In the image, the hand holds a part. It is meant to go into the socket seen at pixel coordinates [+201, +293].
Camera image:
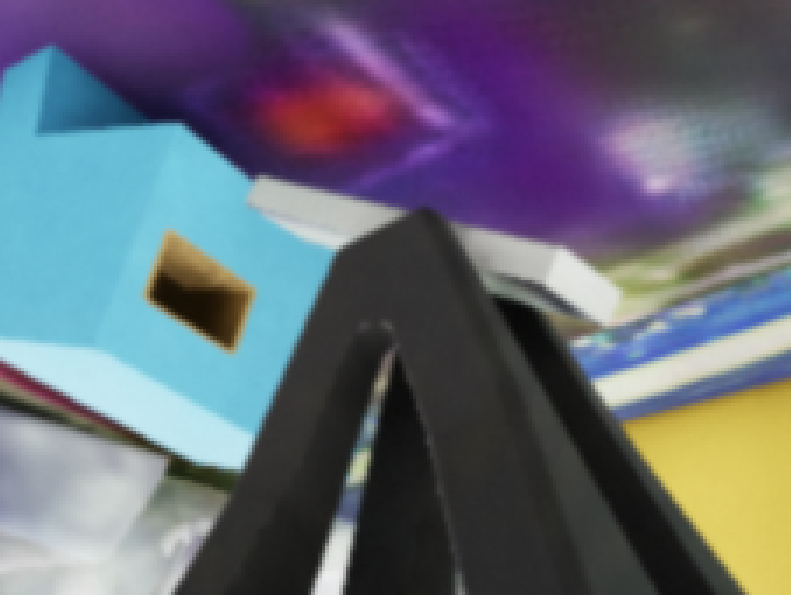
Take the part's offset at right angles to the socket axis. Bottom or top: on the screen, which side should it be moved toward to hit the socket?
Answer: bottom

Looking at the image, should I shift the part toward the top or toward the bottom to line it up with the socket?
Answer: Shift it toward the bottom of the image.

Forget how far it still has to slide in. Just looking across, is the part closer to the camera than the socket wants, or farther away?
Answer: farther away

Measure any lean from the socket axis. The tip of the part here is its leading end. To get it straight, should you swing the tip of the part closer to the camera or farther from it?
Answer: closer

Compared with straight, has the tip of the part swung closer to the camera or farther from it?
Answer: farther

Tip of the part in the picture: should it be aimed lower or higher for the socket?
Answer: lower

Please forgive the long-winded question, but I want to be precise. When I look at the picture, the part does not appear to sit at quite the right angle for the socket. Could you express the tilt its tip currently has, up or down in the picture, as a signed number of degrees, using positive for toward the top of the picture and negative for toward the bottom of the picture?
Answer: +10°
